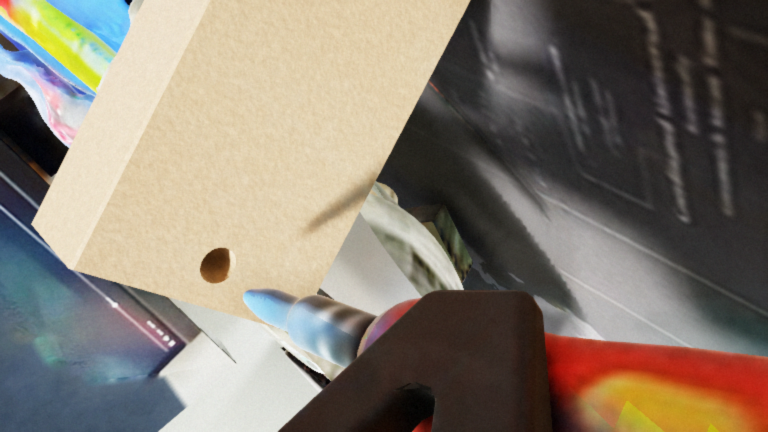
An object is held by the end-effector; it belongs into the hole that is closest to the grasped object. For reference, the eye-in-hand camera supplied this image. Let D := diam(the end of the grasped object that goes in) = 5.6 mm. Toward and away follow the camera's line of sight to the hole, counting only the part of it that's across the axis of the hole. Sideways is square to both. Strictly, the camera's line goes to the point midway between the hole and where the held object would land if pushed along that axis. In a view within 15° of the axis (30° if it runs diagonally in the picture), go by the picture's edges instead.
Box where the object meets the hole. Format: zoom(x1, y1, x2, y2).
zoom(180, 200, 400, 420)
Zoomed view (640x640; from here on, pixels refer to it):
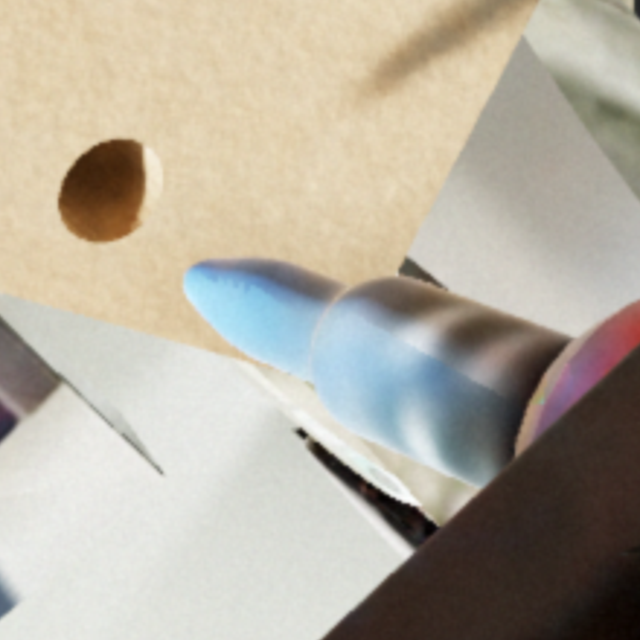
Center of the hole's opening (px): (111, 191)
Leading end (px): (194, 277)
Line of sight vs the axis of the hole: 38°
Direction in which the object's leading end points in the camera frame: [-0.70, -0.17, 0.70]
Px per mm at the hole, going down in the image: 18.1
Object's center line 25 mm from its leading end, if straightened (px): (448, 499)
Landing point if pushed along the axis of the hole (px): (144, 234)
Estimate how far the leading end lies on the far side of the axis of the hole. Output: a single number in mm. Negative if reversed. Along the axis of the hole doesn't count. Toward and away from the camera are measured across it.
3.9
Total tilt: 12°
